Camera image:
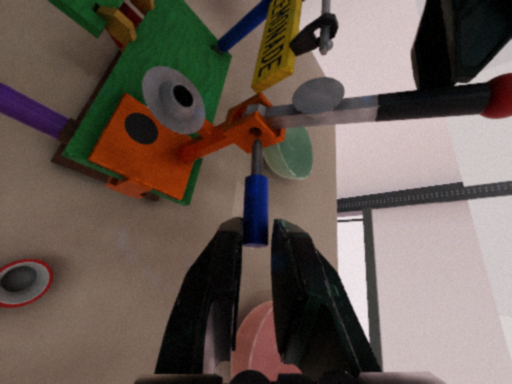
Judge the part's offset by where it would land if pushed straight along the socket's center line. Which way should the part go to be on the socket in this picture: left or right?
left
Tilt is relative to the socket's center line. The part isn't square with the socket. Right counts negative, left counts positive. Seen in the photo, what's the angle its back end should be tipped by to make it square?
7.6°
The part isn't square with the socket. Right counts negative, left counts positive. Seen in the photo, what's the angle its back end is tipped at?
-7.6°
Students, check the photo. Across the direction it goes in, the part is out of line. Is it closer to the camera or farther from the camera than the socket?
Farther
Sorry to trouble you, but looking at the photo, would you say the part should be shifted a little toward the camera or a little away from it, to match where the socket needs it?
toward
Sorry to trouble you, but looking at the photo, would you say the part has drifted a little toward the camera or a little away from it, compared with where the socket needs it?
away
